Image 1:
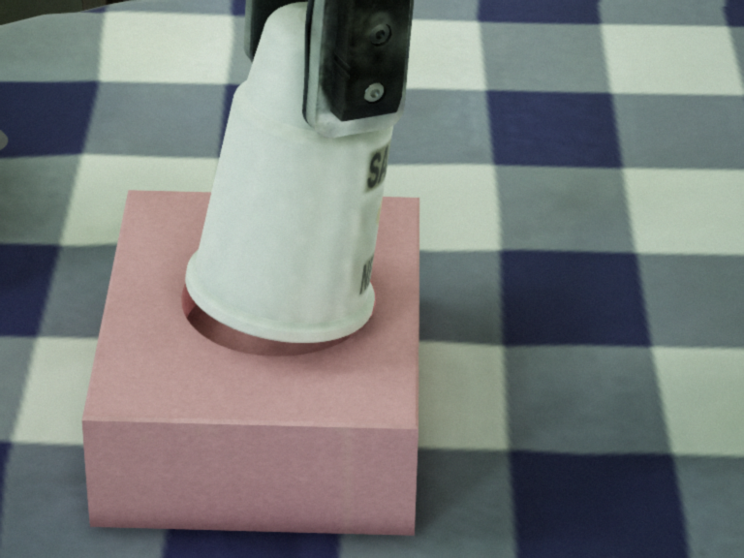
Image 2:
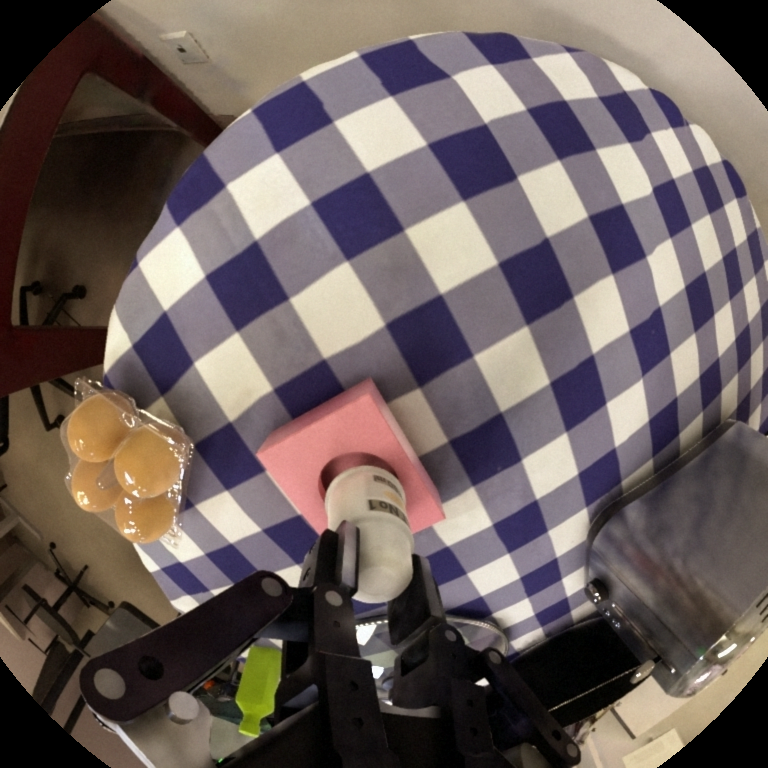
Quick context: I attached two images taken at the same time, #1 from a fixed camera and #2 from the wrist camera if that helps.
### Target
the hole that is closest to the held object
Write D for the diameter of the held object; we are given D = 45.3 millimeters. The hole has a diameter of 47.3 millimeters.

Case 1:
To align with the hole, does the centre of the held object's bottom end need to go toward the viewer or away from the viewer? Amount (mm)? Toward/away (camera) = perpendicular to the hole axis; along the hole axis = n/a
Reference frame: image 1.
7 mm away
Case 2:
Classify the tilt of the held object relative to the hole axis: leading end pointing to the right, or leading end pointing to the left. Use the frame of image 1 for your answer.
Left
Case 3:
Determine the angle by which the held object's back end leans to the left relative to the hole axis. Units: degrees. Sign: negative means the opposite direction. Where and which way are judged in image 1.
-10
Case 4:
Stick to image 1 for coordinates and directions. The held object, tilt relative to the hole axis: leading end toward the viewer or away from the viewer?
Toward
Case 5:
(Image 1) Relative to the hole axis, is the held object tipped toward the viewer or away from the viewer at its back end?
Away
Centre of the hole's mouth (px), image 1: [278, 297]
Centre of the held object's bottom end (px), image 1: [279, 293]
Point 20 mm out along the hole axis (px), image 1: [278, 229]
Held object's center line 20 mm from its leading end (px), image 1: [292, 220]
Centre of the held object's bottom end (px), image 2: [365, 502]
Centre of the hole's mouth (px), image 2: [358, 487]
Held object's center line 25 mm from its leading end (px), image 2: [368, 523]
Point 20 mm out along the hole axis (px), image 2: [356, 508]
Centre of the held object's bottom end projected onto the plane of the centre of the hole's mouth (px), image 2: [365, 496]
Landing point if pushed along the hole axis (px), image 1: [279, 314]
